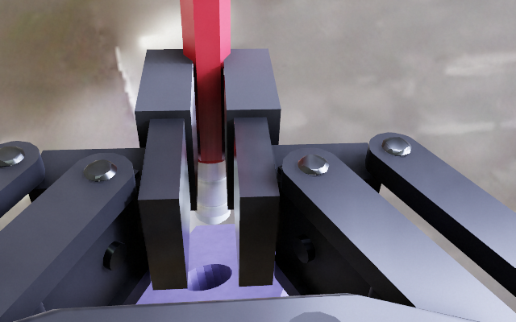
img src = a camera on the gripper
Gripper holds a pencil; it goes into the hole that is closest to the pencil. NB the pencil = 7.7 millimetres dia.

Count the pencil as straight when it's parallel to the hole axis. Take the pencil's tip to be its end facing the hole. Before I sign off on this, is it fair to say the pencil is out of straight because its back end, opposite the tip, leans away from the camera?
No
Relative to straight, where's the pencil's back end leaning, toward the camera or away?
It's leaning toward the camera.
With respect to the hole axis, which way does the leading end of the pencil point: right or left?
left
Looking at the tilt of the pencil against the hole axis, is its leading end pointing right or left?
left
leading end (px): (212, 215)
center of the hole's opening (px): (206, 276)
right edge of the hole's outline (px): (232, 270)
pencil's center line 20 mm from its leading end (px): (209, 128)
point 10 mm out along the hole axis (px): (196, 230)
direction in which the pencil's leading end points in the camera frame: [-0.03, 0.79, 0.61]
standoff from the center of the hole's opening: 12.4 mm
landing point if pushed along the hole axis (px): (224, 272)
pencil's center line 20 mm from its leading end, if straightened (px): (192, 112)
